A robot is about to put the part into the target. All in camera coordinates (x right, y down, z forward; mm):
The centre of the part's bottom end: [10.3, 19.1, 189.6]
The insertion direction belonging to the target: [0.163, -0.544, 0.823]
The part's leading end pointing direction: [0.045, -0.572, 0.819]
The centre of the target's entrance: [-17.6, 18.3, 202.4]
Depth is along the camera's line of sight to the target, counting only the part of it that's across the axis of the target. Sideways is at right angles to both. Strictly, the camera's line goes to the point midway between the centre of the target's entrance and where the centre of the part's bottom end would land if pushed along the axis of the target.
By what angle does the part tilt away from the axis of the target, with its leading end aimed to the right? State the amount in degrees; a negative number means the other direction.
-7
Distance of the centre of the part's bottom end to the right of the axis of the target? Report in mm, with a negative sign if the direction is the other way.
+27
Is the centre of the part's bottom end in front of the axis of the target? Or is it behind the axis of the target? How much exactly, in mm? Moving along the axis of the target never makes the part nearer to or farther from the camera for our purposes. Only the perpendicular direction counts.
in front, 13 mm
